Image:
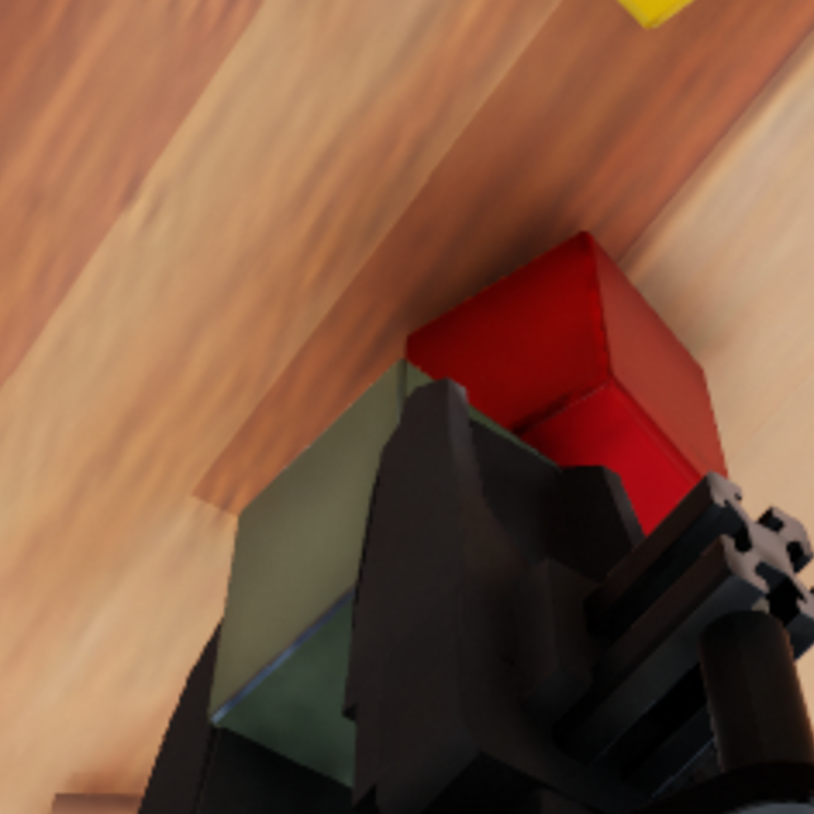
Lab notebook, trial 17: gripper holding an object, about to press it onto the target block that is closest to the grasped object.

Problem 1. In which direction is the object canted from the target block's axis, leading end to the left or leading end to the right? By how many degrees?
1° left
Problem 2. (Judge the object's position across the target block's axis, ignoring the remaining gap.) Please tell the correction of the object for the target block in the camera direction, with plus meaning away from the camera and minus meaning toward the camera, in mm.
+7.2 mm
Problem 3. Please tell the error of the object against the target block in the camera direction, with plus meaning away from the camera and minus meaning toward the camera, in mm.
-7.2 mm
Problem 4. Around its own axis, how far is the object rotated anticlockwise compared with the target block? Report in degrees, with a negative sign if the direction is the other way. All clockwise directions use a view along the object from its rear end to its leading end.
13
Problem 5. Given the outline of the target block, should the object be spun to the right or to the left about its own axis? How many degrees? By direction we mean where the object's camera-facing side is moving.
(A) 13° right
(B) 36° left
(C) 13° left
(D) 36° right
A
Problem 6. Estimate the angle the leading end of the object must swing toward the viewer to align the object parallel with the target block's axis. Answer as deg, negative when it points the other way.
1
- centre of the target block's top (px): x=571, y=516
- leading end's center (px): x=416, y=499
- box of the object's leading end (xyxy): [236, 351, 597, 635]
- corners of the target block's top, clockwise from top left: x=394, y=497, x=608, y=375, x=746, y=535, x=538, y=645
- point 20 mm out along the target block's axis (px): x=586, y=657
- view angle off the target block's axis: 45°
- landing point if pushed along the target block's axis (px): x=417, y=474
